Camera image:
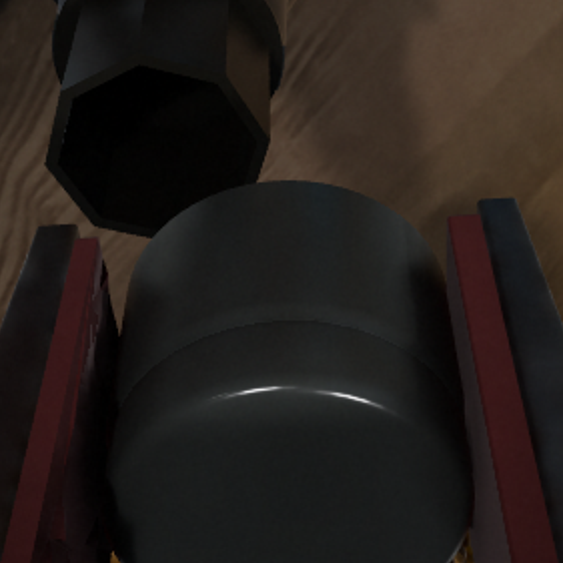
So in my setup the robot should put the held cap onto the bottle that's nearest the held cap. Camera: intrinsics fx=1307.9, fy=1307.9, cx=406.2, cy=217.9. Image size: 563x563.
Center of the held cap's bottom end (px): (288, 314)
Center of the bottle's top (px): (157, 153)
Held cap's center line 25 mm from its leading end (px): (290, 507)
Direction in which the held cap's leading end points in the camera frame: [-0.08, -0.57, 0.82]
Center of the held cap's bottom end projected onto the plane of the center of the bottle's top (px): (284, 151)
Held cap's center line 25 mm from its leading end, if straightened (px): (294, 507)
